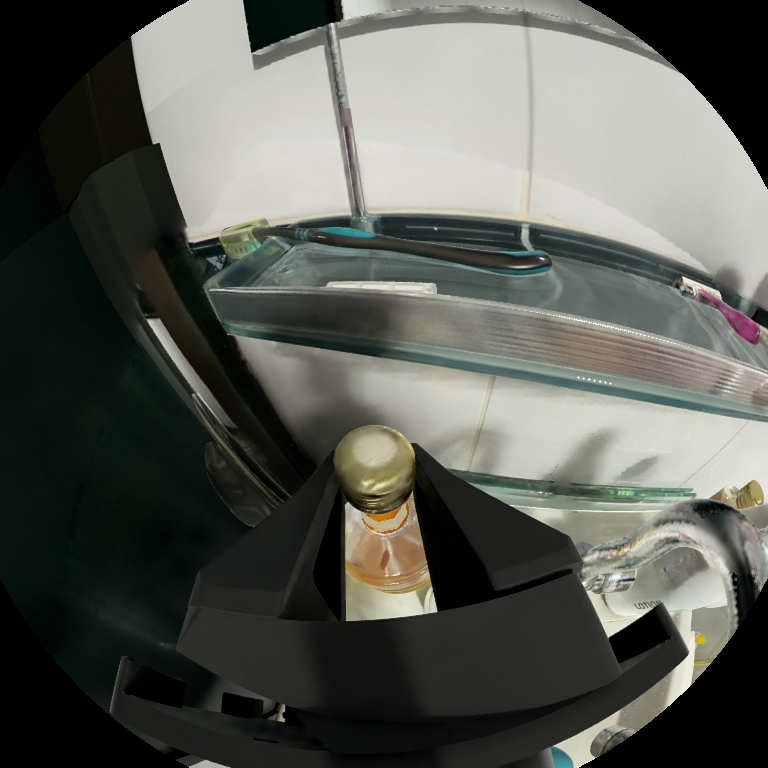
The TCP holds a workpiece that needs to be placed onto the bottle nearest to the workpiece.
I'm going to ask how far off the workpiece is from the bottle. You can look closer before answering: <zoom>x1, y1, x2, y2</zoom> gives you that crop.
<zoom>300, 430, 440, 570</zoom>
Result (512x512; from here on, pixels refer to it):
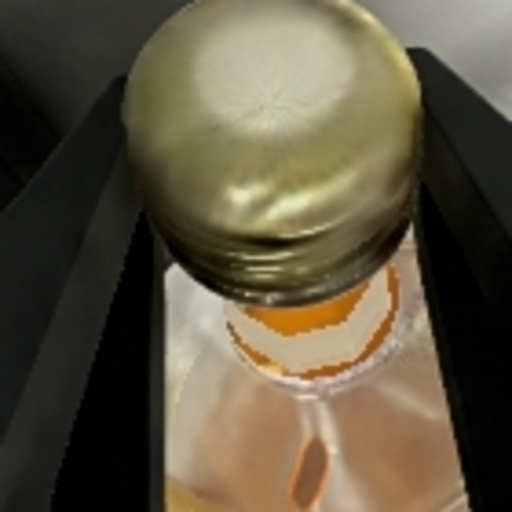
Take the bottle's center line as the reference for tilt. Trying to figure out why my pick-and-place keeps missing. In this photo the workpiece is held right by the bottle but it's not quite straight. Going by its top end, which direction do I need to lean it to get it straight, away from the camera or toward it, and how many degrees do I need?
Away from the camera, 4.2°
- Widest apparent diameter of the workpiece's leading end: 270 px
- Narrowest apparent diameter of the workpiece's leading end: 246 px
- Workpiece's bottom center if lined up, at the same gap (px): [265, 162]
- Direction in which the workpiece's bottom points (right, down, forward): [0.01, 0.64, 0.77]
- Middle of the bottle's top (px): [299, 262]
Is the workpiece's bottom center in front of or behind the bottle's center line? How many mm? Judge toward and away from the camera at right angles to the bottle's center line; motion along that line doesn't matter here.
2.6 mm in front
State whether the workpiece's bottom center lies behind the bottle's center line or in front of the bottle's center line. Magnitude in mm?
2.6 mm in front
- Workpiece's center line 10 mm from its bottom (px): [279, 143]
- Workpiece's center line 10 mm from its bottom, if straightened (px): [269, 139]
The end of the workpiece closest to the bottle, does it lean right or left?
It leans left.
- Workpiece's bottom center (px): [282, 180]
